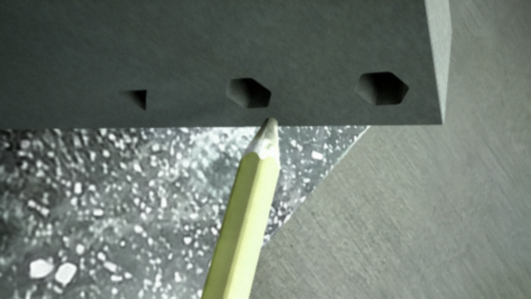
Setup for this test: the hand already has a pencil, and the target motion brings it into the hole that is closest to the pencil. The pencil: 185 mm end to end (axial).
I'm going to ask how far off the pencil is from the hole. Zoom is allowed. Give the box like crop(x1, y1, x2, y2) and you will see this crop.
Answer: crop(170, 30, 390, 250)
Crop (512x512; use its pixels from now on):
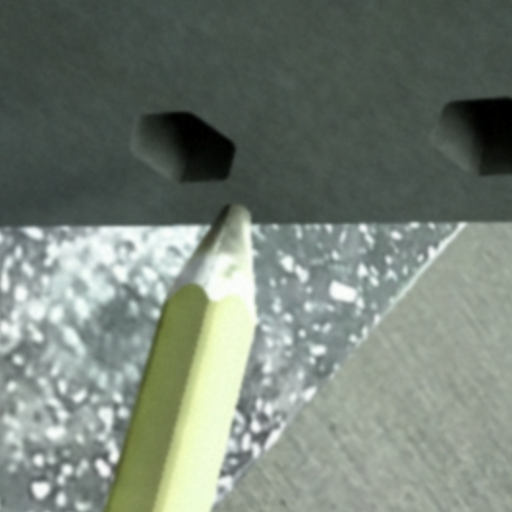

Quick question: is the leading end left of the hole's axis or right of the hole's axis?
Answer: right

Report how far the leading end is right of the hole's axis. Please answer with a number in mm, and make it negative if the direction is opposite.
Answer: +6.0
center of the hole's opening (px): (181,148)
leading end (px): (237,208)
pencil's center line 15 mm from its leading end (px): (196,362)
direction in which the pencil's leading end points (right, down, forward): [0.22, -0.83, 0.52]
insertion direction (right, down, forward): [0.23, -0.81, 0.53]
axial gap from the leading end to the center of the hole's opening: 6.6 mm
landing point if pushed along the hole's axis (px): (254,147)
